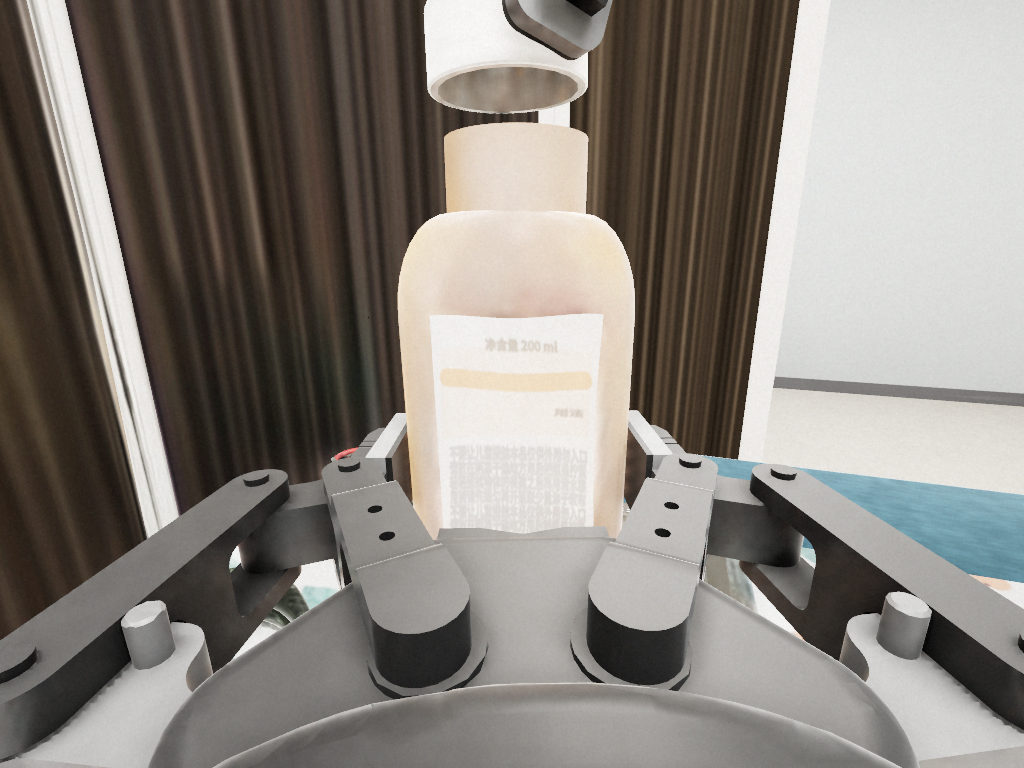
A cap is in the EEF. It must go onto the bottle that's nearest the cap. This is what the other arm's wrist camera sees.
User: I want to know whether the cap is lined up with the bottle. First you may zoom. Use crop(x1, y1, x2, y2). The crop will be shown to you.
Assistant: crop(370, 10, 620, 260)
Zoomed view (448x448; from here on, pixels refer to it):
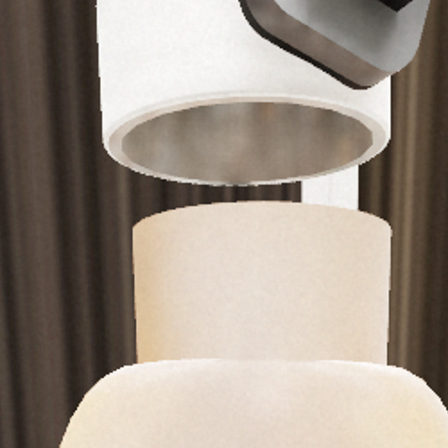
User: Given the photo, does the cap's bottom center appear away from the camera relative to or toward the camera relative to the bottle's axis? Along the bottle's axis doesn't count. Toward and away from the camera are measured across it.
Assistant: away
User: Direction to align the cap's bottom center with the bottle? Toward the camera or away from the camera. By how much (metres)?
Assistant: toward, 0.0054 m
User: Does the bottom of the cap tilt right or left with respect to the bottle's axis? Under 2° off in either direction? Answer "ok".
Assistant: ok
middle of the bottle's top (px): (261, 235)
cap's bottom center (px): (247, 147)
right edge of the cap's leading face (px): (388, 143)
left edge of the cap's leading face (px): (105, 151)
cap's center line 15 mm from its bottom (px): (244, 26)
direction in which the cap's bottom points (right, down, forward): [0.03, 0.96, 0.28]
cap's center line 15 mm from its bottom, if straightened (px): (246, 27)
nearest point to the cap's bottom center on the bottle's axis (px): (260, 134)
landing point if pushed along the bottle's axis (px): (247, 243)
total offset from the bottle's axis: 0.0058 m
